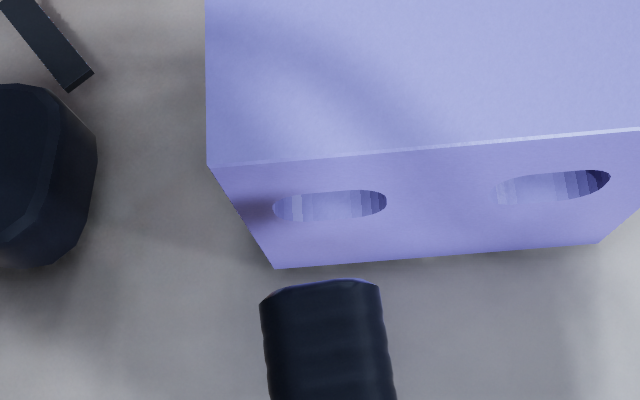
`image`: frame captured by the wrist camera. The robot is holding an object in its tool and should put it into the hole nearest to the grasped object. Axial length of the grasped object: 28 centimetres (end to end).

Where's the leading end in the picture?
(318, 292)
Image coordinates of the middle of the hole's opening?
(329, 206)
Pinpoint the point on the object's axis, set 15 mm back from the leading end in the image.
(327, 354)
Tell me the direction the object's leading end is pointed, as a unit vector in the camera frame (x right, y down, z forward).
[-0.14, -0.91, 0.38]
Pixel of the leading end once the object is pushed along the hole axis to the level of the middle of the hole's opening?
(312, 197)
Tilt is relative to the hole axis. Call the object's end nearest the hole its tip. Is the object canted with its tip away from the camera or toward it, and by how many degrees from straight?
Tip away from the camera, 4°
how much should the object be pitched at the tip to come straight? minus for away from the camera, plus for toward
+4°
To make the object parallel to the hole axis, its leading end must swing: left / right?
Right
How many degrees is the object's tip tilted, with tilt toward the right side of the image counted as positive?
-5°
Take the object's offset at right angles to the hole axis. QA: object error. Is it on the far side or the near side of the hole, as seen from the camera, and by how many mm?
Near side, 8.7 mm
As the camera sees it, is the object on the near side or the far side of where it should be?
the near side
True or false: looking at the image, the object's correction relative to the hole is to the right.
True
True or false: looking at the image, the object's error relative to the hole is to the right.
False
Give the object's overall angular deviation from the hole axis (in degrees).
6 degrees
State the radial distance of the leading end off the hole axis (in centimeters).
0.97 cm
